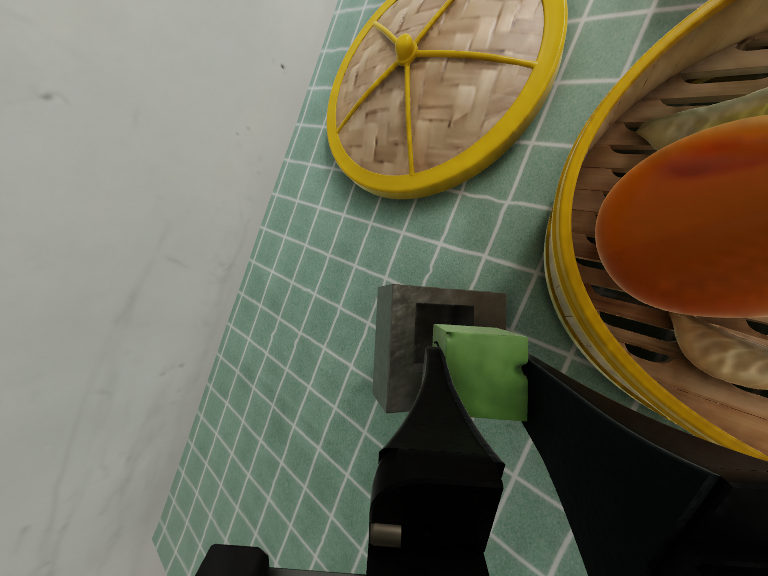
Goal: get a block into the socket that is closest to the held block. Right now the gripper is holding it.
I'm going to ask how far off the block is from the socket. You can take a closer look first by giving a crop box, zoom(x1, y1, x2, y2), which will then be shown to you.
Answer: zoom(380, 230, 580, 430)
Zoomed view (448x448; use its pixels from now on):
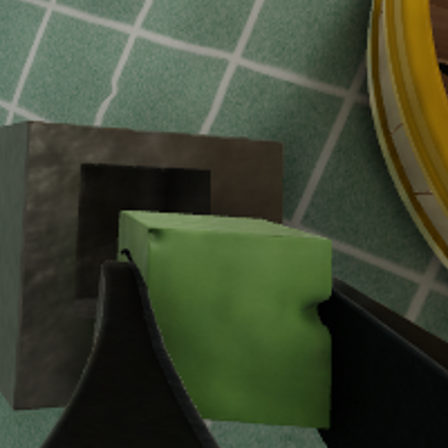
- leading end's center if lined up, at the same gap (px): (165, 246)

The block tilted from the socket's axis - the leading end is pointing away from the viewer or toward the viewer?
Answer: away

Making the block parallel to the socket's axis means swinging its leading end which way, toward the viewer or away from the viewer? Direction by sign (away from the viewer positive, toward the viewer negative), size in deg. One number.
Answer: -17
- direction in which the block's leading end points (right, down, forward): [0.01, 0.05, 1.00]

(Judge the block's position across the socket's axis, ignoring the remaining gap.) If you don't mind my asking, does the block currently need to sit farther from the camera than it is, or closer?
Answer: closer

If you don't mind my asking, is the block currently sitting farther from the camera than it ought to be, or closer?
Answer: farther
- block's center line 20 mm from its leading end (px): (219, 310)

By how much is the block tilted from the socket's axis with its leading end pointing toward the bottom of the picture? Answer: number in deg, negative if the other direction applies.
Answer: -6

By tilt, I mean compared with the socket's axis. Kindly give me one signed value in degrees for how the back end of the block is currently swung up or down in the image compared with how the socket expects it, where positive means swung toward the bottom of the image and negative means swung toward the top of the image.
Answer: +6°
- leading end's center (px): (187, 286)
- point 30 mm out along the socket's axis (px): (227, 262)

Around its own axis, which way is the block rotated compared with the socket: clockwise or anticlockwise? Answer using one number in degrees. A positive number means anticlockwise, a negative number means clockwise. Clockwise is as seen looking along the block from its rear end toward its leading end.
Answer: 0

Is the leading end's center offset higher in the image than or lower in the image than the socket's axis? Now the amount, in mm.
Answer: 7.5 mm lower

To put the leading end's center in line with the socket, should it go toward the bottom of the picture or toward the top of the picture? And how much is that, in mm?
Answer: 7.5 mm up
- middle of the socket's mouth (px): (146, 241)
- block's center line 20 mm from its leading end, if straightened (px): (247, 308)
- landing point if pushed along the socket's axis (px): (168, 279)
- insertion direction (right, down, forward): [-0.29, 0.05, 0.96]
